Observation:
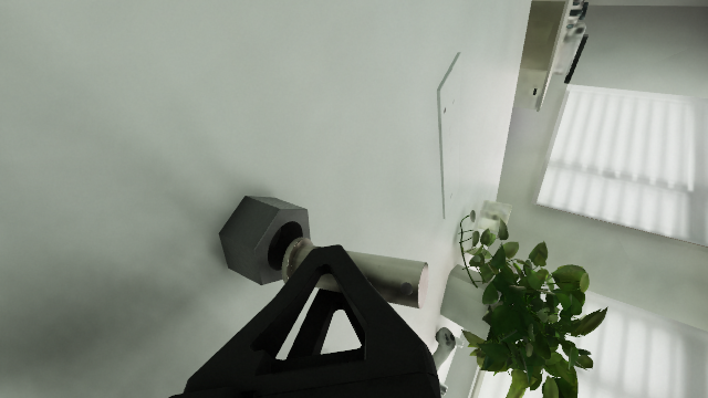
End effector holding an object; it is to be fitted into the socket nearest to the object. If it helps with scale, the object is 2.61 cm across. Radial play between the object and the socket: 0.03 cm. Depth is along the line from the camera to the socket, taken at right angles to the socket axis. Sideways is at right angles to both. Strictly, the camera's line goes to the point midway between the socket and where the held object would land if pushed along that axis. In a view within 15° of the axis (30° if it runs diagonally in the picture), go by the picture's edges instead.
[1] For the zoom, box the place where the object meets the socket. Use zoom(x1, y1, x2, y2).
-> zoom(150, 128, 420, 398)
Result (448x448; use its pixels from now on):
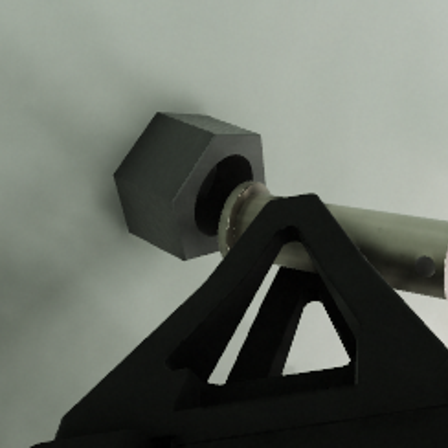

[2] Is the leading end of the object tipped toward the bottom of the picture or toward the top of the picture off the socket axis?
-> down

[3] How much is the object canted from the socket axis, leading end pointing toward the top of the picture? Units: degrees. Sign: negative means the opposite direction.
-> -12

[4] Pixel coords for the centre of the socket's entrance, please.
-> (225, 195)

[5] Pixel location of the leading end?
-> (243, 224)

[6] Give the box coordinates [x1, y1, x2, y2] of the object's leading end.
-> [216, 180, 266, 268]

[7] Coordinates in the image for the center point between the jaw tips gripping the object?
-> (301, 226)

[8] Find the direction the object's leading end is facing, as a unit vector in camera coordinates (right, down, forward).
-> [-0.91, -0.07, 0.41]

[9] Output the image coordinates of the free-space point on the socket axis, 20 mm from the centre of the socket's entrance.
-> (277, 217)

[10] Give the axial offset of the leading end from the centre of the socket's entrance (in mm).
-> 10.3

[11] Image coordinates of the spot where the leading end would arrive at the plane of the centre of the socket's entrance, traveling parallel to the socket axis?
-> (217, 212)
